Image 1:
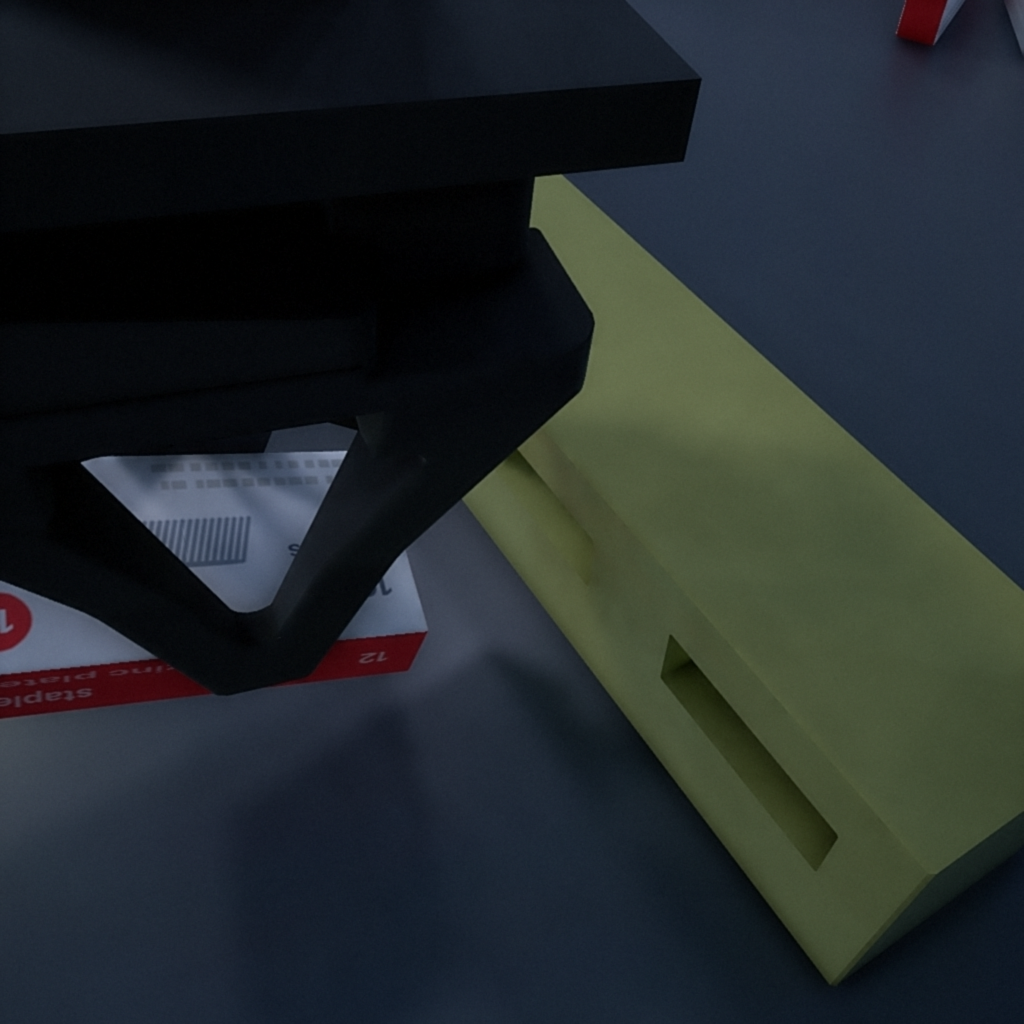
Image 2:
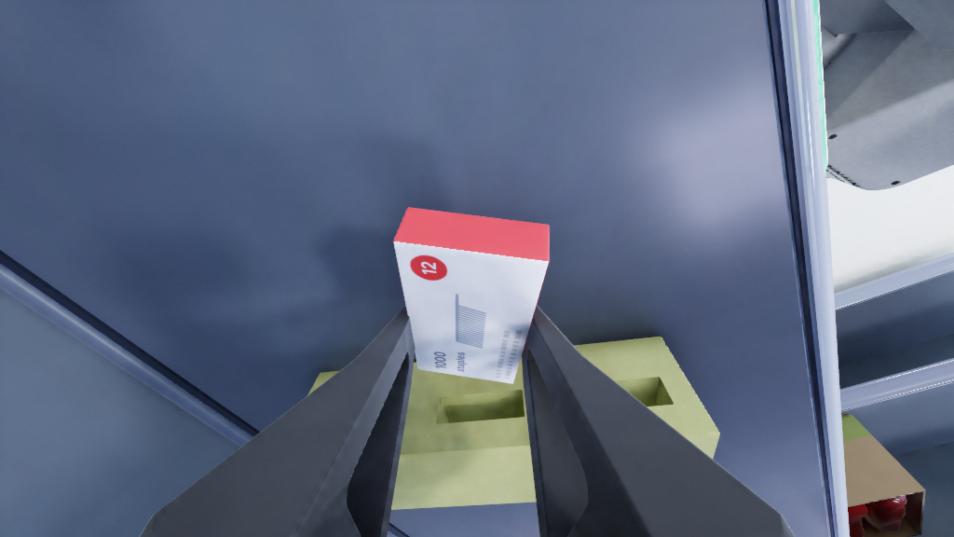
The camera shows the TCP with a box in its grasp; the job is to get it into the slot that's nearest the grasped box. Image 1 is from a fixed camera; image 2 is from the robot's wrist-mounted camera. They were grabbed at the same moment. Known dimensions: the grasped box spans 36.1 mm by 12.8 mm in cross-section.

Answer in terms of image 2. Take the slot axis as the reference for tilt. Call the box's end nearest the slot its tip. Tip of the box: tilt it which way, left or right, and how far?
8° to the right
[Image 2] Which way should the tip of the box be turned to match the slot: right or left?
Right
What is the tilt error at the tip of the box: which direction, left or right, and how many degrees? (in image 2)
Left, 8°
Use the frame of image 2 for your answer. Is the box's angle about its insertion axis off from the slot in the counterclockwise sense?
No.
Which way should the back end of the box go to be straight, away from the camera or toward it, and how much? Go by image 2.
Away from the camera, 20 degrees.
